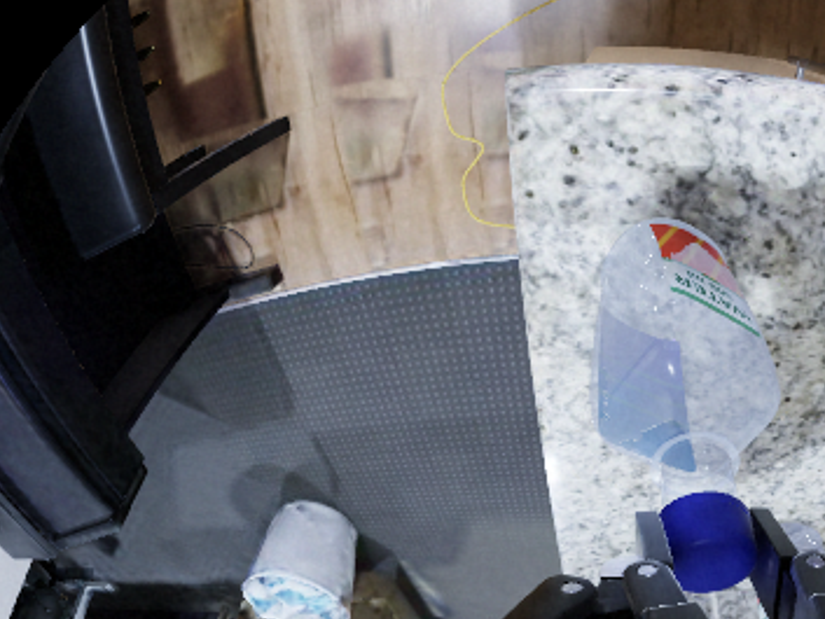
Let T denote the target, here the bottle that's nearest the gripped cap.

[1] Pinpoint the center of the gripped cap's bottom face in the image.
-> [702, 523]
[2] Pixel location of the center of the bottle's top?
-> [699, 499]
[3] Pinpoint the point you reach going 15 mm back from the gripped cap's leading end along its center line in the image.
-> [708, 561]
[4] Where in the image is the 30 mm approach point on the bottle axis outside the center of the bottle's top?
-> [711, 578]
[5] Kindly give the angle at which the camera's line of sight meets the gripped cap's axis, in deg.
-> 51°
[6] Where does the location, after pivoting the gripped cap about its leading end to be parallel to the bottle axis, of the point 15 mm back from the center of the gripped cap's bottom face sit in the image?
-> [708, 562]
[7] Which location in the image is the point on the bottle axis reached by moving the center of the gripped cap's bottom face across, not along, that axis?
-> [702, 519]
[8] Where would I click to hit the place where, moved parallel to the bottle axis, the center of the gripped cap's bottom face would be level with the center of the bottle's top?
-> [699, 503]
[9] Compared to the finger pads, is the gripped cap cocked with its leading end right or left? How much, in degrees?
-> 0°
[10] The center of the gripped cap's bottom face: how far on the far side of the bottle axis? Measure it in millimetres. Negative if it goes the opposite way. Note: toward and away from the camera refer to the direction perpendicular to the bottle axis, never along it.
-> 2.0
